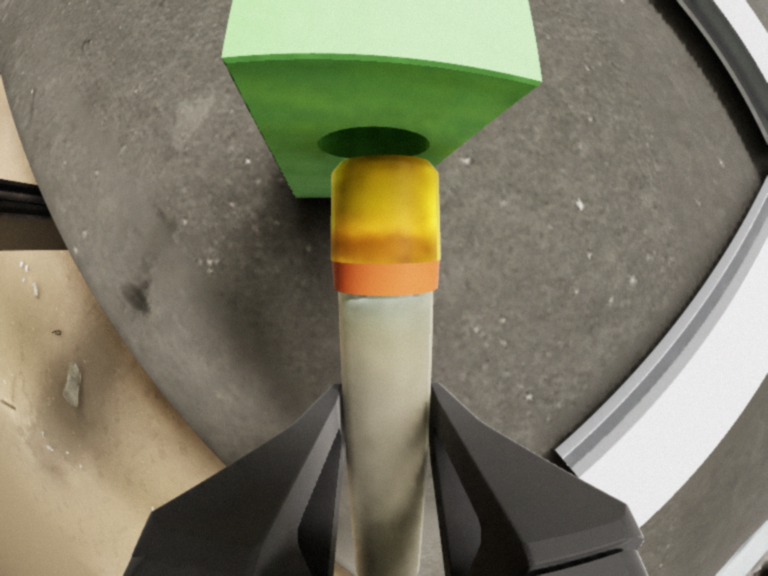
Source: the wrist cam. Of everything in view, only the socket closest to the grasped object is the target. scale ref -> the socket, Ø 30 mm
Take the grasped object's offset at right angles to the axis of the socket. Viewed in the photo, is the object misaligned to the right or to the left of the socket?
Right

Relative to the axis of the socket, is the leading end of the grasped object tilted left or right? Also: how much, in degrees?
left, 1°

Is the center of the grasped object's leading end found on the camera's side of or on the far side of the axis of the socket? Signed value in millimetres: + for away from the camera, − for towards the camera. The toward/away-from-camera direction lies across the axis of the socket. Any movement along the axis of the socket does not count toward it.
-1

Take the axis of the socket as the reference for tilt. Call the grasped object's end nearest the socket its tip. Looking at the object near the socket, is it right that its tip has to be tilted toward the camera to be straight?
No
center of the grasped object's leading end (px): [384, 163]
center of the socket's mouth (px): [373, 145]
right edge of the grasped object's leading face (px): [433, 163]
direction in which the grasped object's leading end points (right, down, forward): [-0.01, -0.99, -0.16]
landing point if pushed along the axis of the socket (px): [384, 145]
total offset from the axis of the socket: 3 mm
